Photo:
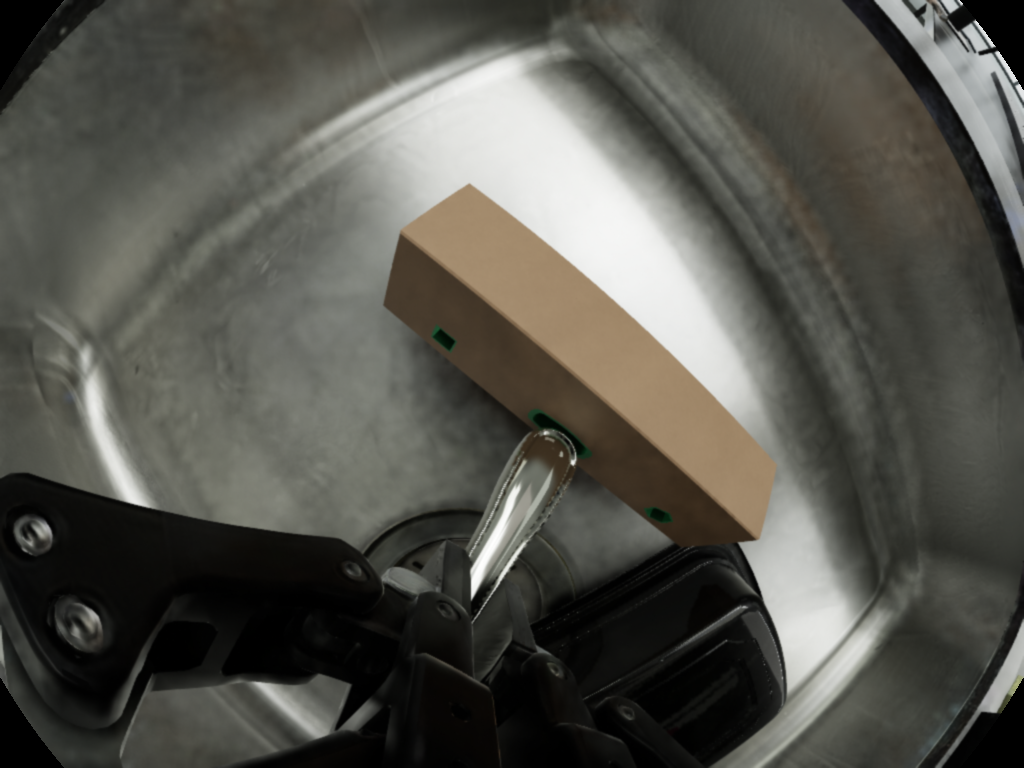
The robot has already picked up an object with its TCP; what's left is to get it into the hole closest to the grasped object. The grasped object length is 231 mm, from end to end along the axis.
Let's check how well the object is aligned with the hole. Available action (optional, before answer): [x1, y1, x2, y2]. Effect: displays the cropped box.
[430, 320, 700, 590]
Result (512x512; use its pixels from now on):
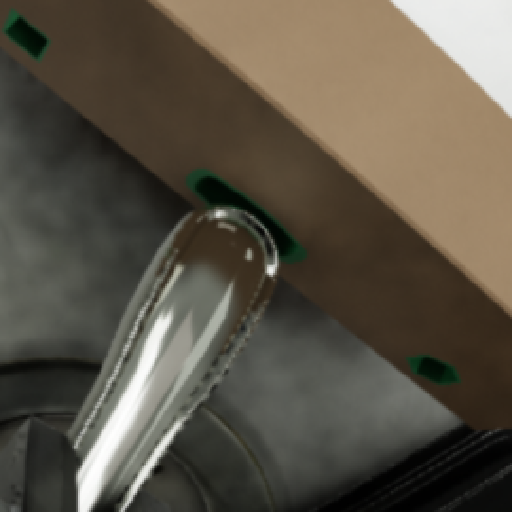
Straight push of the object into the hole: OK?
No. Tilt the object's tail end 2° farther from the camera, pivoting on its leading end. Move the object 1 mm farther from the camera. Then slide it straight in.
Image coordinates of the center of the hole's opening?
[246, 217]
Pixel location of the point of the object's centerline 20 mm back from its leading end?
[195, 310]
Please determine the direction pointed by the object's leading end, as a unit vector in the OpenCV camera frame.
[0.48, -0.68, 0.55]
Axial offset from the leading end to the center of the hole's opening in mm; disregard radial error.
1 mm
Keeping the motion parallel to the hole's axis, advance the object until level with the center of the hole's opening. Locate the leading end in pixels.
[248, 217]
